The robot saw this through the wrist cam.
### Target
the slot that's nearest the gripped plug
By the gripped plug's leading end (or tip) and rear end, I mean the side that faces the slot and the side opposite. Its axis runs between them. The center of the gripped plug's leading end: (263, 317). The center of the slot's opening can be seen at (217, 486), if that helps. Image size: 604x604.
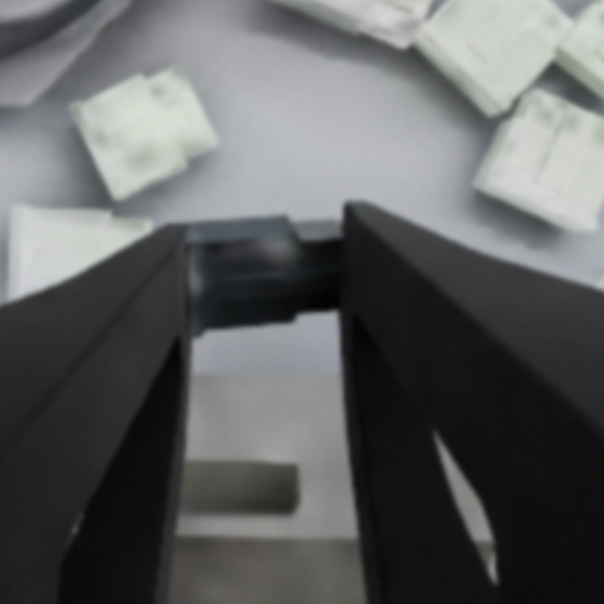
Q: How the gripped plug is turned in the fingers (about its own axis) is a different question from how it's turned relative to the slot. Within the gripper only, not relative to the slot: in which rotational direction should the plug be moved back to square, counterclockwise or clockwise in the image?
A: Clockwise

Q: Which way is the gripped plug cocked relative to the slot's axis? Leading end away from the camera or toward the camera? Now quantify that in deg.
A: Toward, 4°

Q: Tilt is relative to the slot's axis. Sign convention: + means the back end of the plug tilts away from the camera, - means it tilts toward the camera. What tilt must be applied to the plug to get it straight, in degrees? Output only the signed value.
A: -4

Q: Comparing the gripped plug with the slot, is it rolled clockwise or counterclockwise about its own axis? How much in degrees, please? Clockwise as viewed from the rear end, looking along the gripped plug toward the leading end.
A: Counterclockwise, 11°

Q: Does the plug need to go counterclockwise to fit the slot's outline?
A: No

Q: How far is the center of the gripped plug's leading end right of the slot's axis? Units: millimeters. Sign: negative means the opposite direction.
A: 5.3

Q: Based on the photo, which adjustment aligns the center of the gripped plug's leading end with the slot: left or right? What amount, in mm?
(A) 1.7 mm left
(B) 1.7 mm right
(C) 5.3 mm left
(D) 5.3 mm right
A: C

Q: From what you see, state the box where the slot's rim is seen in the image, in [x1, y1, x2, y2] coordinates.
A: [131, 458, 302, 516]

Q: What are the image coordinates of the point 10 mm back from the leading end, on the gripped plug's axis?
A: (265, 242)

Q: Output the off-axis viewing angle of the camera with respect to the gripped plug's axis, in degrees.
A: 58°

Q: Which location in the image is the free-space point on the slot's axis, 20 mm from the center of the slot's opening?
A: (218, 371)

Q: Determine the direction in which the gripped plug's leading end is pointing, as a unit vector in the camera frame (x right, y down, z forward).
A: [-0.01, 0.90, 0.43]

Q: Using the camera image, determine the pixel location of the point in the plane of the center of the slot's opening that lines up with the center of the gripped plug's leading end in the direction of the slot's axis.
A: (256, 487)
